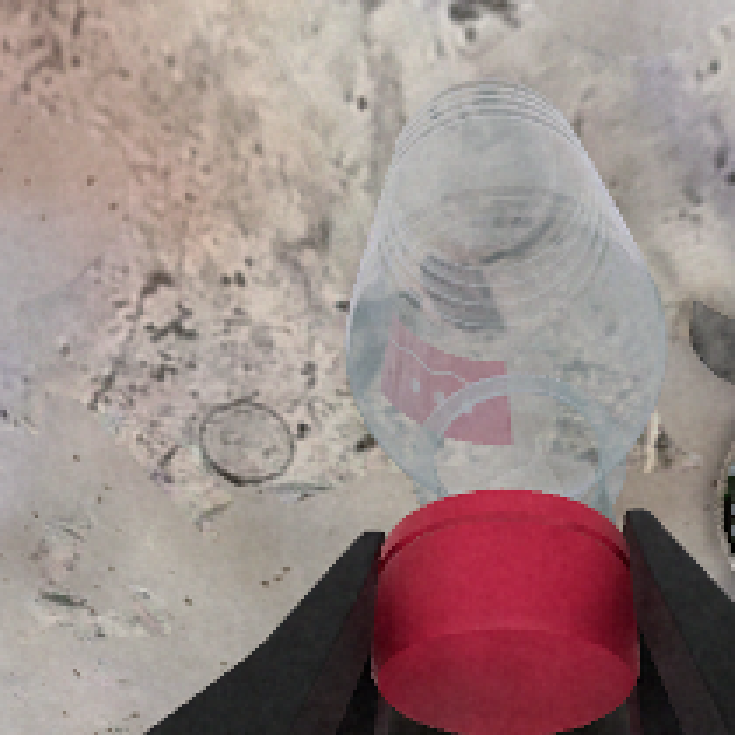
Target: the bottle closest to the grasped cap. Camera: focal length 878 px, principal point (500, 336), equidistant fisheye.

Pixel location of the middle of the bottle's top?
(526, 537)

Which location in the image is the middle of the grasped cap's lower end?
(505, 565)

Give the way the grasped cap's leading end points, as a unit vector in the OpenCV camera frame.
[0.01, -0.66, 0.75]

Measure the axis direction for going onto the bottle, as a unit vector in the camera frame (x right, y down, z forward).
[-0.04, -0.44, 0.90]

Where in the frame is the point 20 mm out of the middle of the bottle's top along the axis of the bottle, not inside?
(537, 641)

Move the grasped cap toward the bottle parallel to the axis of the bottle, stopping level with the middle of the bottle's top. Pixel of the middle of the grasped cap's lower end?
(502, 522)

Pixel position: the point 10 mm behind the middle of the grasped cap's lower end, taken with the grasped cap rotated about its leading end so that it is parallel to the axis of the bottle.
(509, 619)

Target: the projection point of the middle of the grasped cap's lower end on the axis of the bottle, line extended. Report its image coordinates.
(530, 580)

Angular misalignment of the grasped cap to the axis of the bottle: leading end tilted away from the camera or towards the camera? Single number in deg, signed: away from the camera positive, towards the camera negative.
-15

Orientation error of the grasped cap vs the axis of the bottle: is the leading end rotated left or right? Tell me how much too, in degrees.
4° right

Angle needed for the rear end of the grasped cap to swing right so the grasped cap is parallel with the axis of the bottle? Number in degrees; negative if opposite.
+4

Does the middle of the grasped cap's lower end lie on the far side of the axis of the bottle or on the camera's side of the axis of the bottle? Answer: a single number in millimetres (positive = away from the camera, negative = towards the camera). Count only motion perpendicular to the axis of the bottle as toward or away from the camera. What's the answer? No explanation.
-3

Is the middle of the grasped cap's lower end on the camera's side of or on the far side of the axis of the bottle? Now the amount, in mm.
3 mm to the camera's side

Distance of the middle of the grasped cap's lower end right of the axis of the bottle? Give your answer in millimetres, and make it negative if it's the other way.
-3
